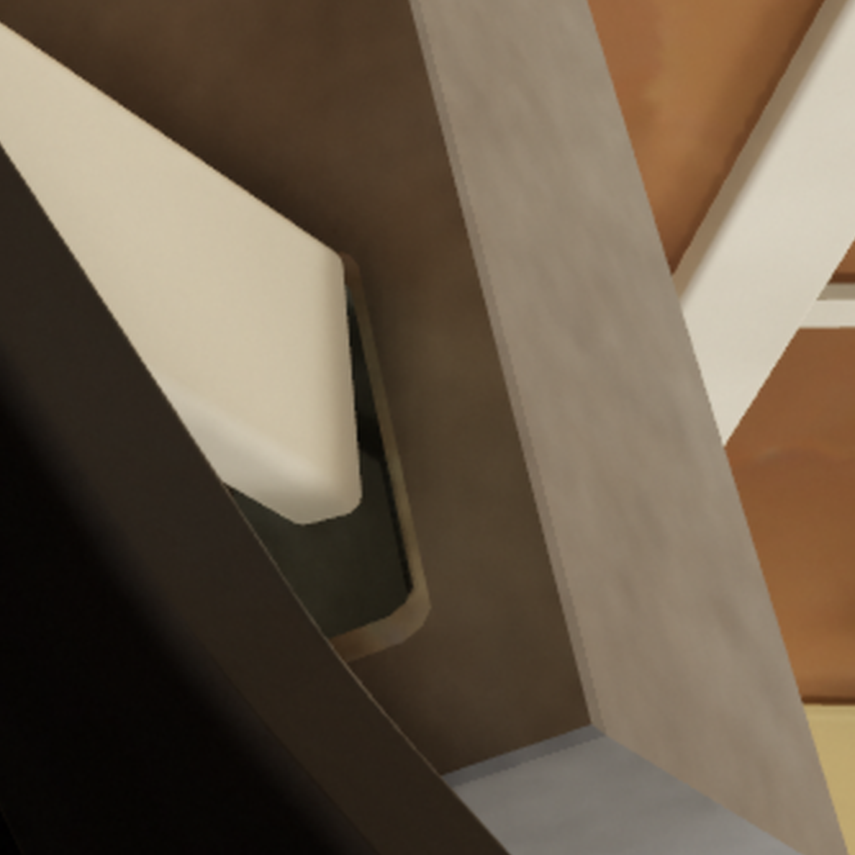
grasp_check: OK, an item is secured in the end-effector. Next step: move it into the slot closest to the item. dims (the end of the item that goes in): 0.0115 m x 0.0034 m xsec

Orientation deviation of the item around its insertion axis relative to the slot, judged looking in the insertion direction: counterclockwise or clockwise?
clockwise
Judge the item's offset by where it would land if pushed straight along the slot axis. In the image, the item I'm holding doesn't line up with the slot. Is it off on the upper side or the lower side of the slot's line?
upper
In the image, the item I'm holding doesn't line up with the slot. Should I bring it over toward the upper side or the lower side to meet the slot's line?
lower
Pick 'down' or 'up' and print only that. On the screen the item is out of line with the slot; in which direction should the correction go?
down
